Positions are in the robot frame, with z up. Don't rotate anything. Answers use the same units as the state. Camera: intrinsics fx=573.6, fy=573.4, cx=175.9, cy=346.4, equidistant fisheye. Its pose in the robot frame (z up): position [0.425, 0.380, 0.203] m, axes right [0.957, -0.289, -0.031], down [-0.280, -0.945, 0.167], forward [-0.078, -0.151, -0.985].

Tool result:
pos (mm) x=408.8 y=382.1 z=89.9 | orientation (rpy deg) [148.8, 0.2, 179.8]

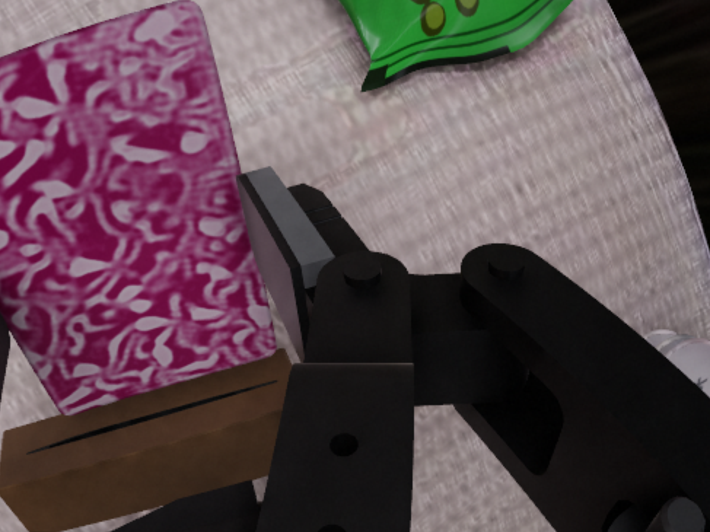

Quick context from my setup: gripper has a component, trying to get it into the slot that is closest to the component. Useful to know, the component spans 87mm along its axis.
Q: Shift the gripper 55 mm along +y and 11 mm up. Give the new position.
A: x=408.8 y=437.1 z=100.9
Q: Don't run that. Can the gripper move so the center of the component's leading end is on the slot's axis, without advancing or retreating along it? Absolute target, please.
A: x=400.2 y=383.0 z=88.2
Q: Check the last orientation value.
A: [148.8, 0.2, 179.8]
